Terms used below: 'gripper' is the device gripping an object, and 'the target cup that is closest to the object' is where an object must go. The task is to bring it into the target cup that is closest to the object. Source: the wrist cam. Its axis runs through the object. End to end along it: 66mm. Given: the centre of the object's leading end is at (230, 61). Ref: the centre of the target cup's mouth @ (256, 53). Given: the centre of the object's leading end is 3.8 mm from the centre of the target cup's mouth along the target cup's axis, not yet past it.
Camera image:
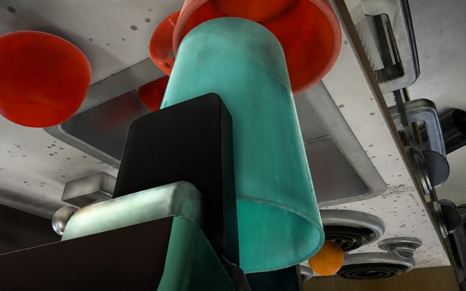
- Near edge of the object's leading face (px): (229, 14)
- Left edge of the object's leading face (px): (177, 61)
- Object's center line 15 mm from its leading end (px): (229, 92)
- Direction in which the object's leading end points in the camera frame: [0.02, -0.81, 0.59]
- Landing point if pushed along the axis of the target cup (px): (231, 53)

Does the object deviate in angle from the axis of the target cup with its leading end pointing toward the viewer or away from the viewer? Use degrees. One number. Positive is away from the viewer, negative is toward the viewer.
6

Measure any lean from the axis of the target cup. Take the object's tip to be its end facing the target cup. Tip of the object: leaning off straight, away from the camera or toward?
Away

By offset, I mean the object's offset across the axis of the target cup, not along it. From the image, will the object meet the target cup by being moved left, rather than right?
No
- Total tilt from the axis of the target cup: 6°
